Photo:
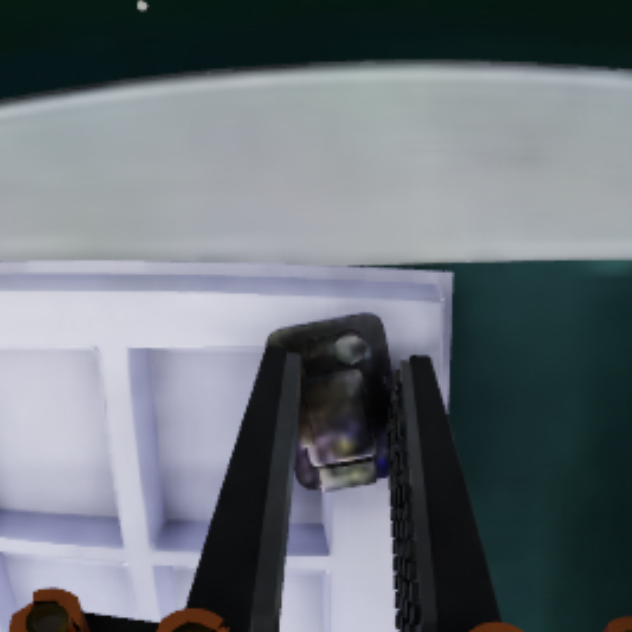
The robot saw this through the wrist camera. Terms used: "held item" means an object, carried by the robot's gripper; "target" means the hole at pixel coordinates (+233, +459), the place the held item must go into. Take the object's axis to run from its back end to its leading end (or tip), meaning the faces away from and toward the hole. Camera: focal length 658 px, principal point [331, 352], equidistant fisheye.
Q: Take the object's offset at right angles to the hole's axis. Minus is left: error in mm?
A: 22.5 mm
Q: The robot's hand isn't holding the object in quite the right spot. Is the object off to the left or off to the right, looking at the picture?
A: It's off to the right.
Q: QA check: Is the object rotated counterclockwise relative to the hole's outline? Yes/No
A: Yes
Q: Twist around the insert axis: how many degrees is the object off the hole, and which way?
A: 12°, counterclockwise
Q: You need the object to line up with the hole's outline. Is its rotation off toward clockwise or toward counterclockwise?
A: It's off toward counterclockwise.
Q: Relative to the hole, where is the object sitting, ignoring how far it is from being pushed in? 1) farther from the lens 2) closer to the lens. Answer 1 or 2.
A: 2
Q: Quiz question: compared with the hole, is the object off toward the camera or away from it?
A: Toward it
